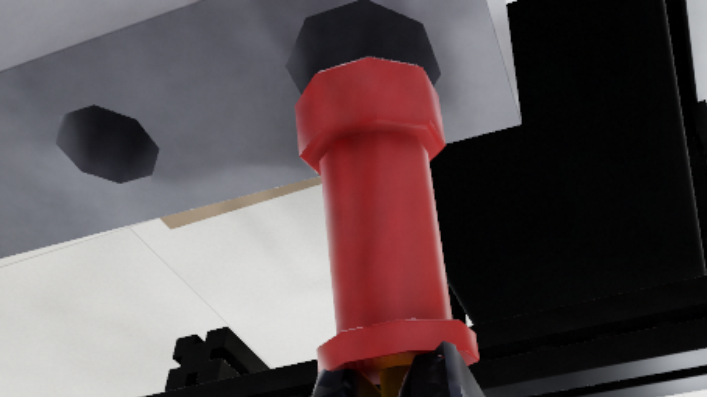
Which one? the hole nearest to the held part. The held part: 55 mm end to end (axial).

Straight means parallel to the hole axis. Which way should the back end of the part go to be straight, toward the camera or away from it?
Toward the camera, by 20°.
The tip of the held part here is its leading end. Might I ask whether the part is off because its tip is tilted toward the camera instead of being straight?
Yes
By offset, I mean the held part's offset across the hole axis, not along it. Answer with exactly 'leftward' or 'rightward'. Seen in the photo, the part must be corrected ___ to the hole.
leftward
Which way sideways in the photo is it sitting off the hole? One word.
right
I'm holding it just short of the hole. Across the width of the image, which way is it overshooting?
To the right.
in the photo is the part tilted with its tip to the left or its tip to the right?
left
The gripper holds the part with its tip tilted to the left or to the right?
The tip is tilted to the left.
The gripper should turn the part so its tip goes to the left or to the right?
So the tip goes to the right.
